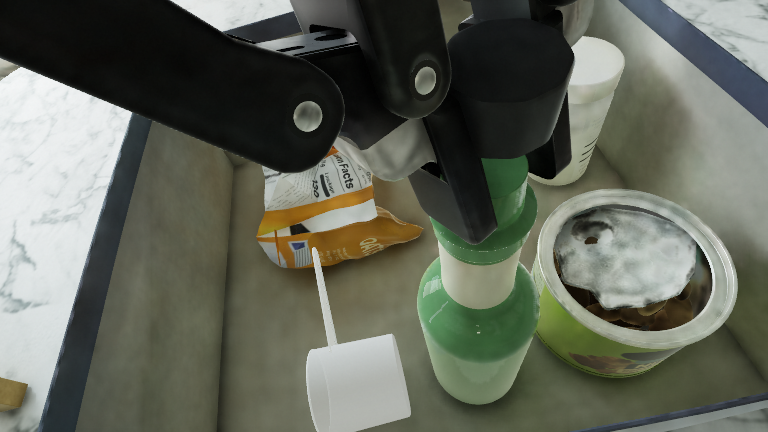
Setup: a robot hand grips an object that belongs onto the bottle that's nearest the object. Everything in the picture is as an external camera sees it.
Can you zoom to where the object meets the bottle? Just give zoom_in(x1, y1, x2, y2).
zoom_in(380, 20, 610, 250)
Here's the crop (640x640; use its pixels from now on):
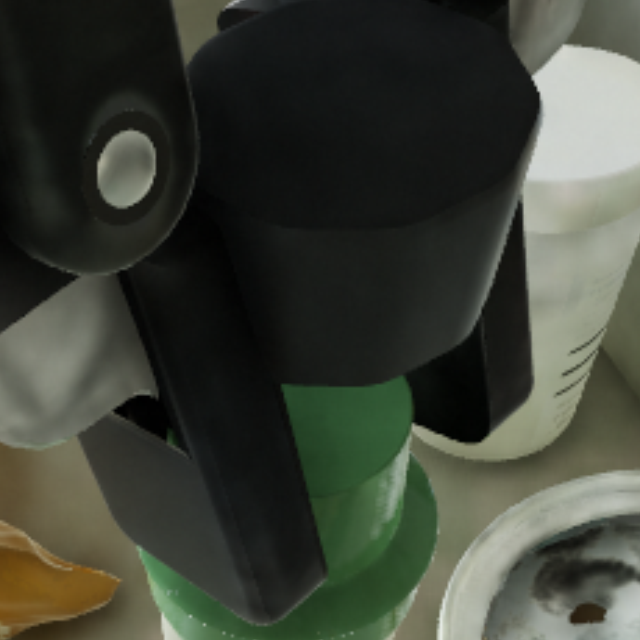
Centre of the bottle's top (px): [287, 403]
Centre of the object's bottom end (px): [325, 270]
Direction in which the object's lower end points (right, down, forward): [0.16, 0.50, 0.85]

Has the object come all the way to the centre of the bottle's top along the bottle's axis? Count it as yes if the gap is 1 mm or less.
No
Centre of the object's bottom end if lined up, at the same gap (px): [293, 275]
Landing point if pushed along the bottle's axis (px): [314, 399]
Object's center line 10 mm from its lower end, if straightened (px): [335, 153]

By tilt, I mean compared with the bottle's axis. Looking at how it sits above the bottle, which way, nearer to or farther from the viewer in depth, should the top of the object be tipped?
Away from the viewer
